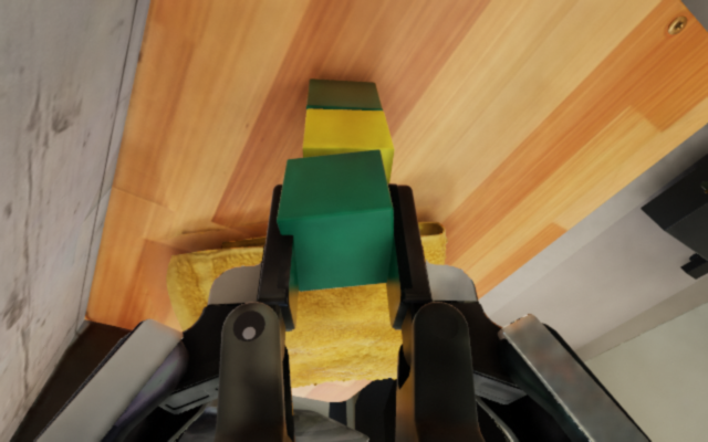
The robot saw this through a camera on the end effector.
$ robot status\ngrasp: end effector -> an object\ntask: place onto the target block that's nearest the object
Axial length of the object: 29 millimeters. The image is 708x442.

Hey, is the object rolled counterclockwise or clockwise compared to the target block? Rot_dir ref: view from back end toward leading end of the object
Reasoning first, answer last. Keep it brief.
Across its leading end, its midline runs from (295,195) to (382,186)
Matched to the target block, that would run from (294,190) to (382,191)
So it's rolled about 8° counterclockwise
So: counterclockwise
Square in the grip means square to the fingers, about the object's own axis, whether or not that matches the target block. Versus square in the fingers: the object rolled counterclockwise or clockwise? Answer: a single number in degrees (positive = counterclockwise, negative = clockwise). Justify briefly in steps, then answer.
Across its leading end, its midline runs from (295,195) to (382,186)
Square in the fingers, that would run from (294,191) to (382,191)
So it's rolled about 8° counterclockwise
So: 8
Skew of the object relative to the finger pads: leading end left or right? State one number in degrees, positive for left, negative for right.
0
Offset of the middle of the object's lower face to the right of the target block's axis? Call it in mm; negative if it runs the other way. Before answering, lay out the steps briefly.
Leading end at (338,191), target block at (347,186)
Gap along the axis ≈ 2.7 mm
Pushed straight on, it lands at (338,186)
Its miss has a component of 8.6 px left
Scale that way ≈ 2.93 px/mm
Offset = 8.6 / 2.93 = 2.9 mm
So: -2.9
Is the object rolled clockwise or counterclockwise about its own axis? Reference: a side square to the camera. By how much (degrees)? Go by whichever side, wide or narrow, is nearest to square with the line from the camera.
counterclockwise, 5 degrees
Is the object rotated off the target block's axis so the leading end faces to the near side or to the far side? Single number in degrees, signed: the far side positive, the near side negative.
0
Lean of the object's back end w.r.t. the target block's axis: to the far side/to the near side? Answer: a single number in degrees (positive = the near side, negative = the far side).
0
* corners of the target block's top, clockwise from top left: (301,147), (395,148), (385,219), (305,218)
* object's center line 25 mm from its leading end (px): (340,243)
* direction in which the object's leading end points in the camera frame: [-0.05, -0.66, 0.75]
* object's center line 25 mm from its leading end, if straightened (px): (340,244)
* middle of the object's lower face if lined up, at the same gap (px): (347,190)
